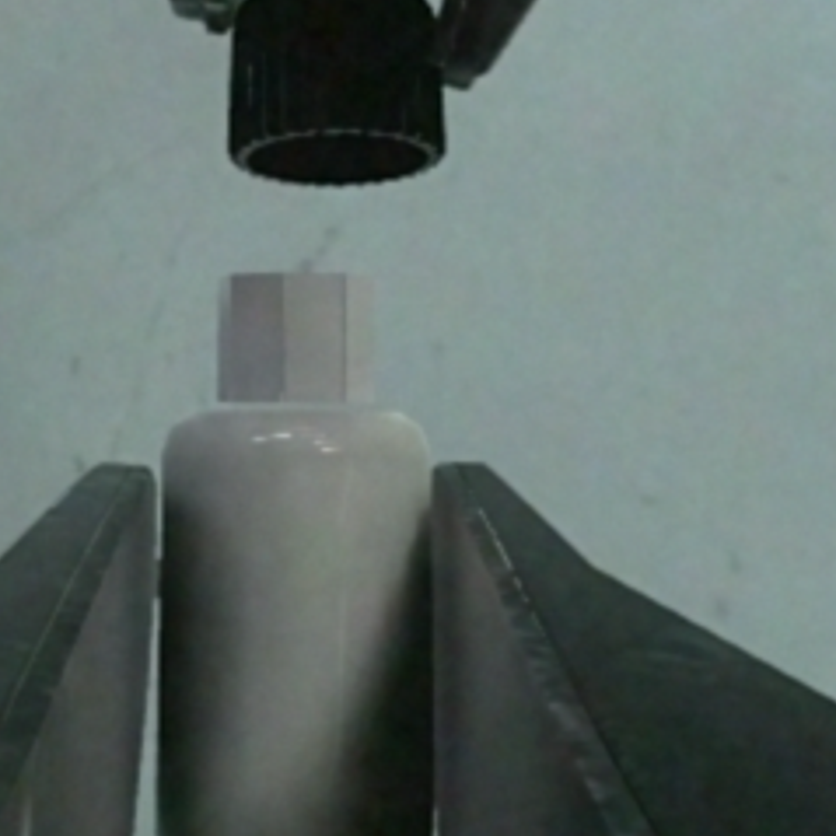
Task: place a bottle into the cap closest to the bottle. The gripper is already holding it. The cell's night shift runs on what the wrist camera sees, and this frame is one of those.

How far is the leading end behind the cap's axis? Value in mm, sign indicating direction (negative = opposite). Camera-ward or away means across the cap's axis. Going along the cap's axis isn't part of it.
9.3

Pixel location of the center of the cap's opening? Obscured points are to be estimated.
[337, 160]

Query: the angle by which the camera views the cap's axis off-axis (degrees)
73.7°

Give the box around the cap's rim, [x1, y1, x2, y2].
[245, 133, 429, 185]

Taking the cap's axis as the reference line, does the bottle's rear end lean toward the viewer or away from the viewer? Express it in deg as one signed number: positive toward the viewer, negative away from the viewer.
-8.5

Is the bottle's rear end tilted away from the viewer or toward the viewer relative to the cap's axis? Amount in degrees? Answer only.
away, 8.5°

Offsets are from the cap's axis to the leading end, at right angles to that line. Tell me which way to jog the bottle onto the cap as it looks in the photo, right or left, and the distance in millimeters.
Right, 3.1 millimeters

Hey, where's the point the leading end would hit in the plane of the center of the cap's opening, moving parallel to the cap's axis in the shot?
[295, 194]

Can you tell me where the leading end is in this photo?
[296, 278]

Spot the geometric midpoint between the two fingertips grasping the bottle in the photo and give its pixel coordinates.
[296, 650]

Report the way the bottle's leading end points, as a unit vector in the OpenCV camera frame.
[0.00, -0.98, 0.21]

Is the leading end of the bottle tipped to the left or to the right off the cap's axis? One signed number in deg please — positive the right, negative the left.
0.8

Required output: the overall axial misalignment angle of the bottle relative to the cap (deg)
8.5°
